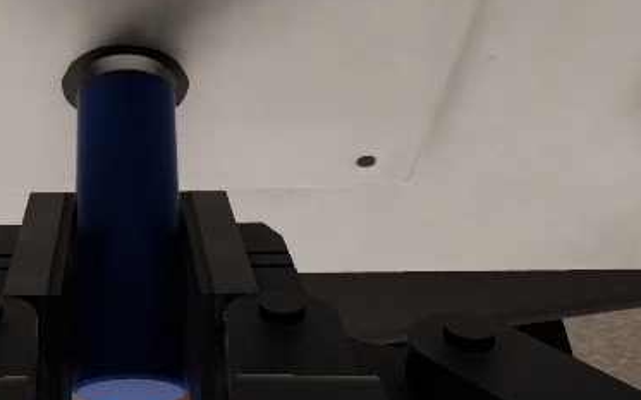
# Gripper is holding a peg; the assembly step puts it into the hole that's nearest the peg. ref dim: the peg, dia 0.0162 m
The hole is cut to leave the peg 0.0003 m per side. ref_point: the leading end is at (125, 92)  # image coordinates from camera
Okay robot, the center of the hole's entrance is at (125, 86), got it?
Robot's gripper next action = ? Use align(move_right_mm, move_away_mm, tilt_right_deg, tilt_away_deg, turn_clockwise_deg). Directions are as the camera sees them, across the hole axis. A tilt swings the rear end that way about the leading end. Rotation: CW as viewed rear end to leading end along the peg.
align(0.0, 3.1, 0, -8, 0)
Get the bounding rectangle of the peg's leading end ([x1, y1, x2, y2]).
[77, 67, 174, 116]
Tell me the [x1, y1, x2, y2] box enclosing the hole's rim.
[75, 54, 175, 116]
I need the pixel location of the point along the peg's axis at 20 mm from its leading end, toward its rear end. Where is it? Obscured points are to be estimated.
(127, 203)
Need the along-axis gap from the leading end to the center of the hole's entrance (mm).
3.7
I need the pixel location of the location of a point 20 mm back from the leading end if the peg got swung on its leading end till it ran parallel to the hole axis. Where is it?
(127, 195)
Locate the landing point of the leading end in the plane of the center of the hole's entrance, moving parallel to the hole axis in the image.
(125, 75)
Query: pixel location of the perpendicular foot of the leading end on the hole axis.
(125, 104)
